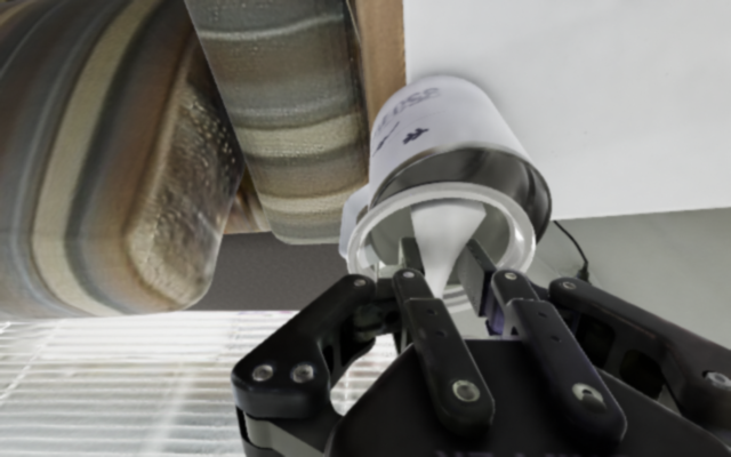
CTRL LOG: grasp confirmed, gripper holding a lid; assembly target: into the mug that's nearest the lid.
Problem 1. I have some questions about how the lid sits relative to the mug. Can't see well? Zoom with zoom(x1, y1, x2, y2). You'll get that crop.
zoom(260, 0, 690, 430)
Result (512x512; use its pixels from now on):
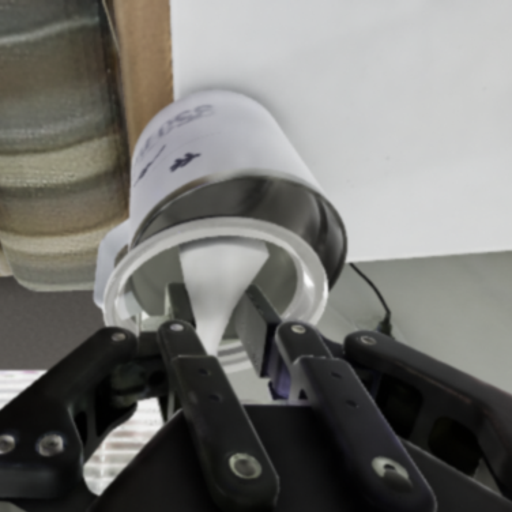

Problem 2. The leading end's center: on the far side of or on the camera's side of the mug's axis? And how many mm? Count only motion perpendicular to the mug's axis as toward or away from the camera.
8.2 mm to the far side

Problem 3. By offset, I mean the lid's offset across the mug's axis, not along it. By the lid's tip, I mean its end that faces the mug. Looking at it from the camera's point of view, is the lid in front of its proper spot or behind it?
behind

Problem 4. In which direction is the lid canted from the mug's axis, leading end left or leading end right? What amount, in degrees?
1 degree left

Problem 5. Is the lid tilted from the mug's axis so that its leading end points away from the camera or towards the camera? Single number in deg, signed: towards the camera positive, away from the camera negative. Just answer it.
1
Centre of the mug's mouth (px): (233, 272)
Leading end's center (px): (208, 295)
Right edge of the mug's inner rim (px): (344, 249)
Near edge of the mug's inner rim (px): (217, 183)
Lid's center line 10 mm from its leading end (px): (211, 312)
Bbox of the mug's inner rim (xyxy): [131, 179, 342, 338]
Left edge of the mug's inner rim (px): (135, 292)
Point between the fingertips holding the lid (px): (209, 303)
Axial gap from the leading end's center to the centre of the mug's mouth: 2.0 mm
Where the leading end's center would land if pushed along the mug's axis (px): (207, 291)
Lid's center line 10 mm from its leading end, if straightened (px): (211, 312)
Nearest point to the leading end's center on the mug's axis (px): (234, 275)
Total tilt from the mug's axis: 2 degrees
